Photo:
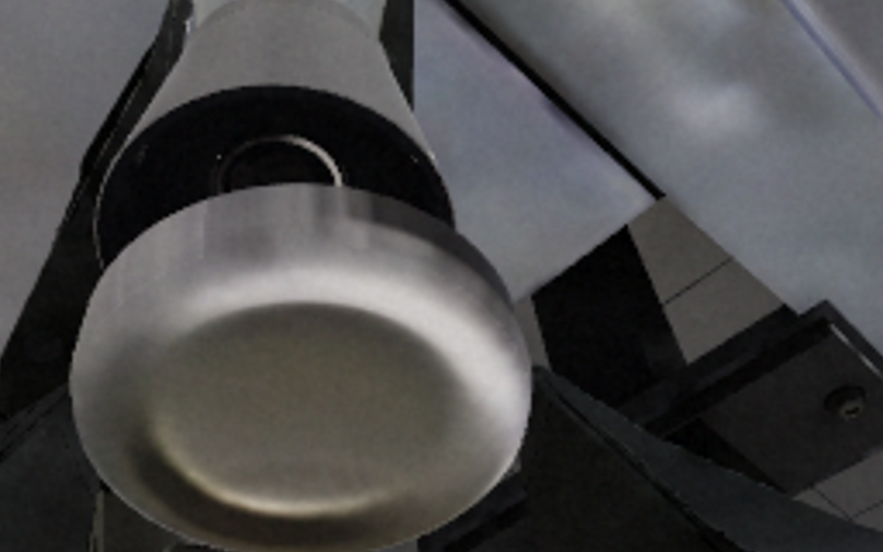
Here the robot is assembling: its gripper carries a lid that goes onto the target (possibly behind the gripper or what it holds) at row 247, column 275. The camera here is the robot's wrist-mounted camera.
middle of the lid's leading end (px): (300, 366)
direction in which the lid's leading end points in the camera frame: [0.00, -0.63, 0.78]
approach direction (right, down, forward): [0.02, -0.61, 0.79]
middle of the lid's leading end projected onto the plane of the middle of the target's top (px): (303, 250)
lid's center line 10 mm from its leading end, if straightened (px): (300, 414)
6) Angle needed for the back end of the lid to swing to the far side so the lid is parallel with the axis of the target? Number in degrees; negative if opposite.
-1
